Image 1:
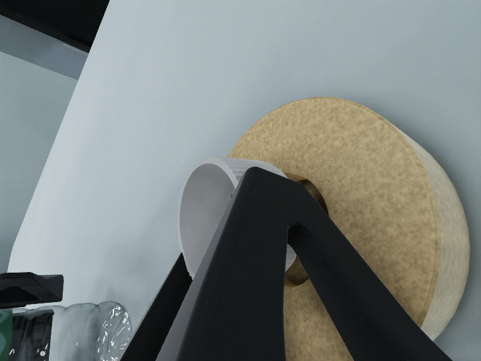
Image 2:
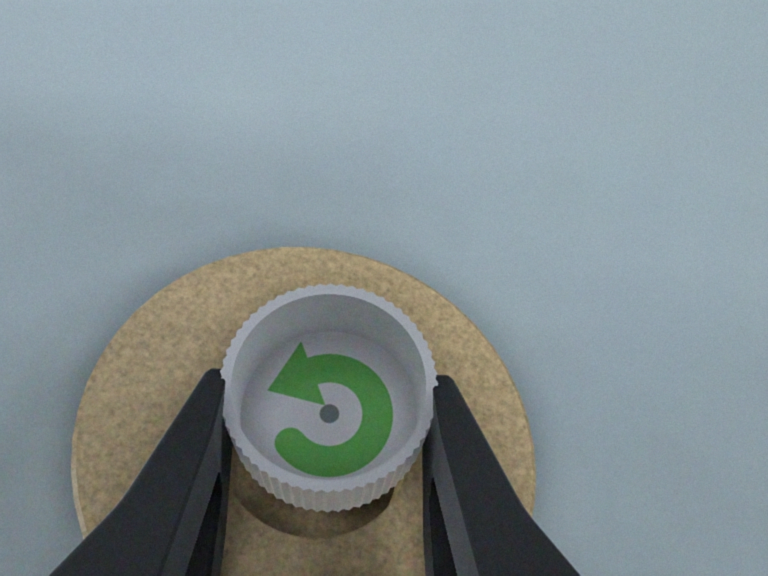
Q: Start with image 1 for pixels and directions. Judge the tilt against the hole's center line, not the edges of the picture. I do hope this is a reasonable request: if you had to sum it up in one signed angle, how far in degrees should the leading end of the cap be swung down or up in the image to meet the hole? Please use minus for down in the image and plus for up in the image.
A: -9°
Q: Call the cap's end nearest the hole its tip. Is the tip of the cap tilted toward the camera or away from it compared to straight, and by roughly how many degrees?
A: Toward the camera, 3°
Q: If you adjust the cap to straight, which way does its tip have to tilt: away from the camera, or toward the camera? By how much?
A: Away from the camera, 3 degrees
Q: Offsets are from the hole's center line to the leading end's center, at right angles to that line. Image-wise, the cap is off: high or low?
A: High
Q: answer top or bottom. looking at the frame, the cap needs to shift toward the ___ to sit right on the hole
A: bottom
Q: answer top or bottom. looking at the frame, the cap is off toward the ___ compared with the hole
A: top
